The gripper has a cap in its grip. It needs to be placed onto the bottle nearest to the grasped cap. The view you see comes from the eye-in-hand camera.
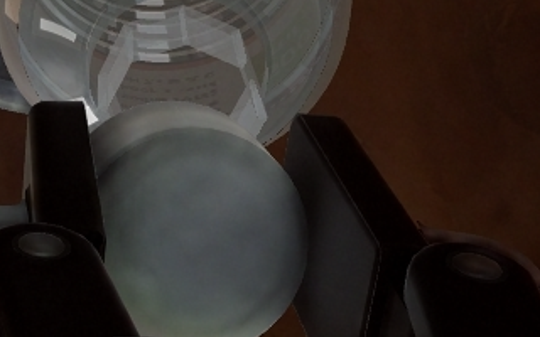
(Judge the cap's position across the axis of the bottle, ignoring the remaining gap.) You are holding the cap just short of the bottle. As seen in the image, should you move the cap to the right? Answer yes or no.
Yes

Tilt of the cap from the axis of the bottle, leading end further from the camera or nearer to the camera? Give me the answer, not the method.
further

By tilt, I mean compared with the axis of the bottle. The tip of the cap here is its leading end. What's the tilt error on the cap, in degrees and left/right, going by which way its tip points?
8° left

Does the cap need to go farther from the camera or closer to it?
Closer to the camera, by 4.1 mm.

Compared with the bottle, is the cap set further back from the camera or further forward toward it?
Further back

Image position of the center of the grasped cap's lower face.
(168,209)

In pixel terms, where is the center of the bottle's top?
(181,113)

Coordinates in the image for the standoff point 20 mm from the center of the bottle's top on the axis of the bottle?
(188,176)

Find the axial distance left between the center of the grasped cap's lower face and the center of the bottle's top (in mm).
21.2 mm

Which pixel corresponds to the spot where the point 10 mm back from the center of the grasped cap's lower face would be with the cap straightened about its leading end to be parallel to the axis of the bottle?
(171,248)

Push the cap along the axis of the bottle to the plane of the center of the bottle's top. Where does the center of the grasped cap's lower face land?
(163,140)
